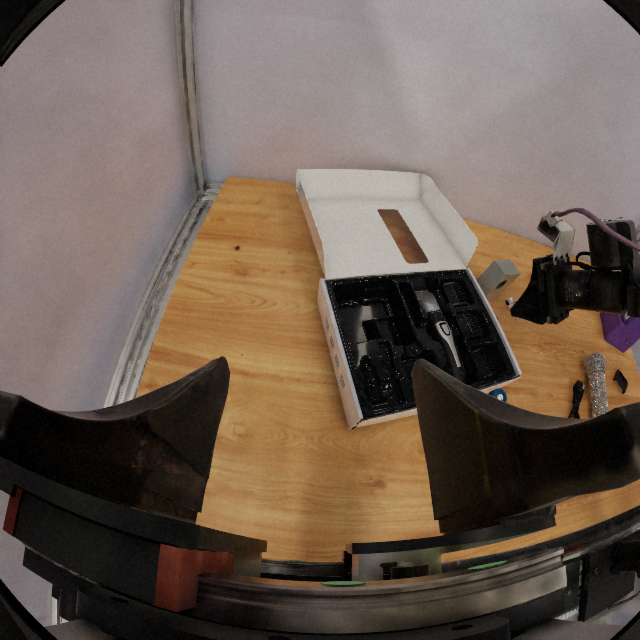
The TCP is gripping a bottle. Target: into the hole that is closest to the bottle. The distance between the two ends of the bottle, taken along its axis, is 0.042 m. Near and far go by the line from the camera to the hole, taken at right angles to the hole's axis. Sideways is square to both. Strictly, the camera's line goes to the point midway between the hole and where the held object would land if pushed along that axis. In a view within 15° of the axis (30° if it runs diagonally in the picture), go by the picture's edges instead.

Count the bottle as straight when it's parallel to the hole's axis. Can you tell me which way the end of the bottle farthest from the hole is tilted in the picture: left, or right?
Left
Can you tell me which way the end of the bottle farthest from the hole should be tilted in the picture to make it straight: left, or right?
Right
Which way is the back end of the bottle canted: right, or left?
It's canted left.
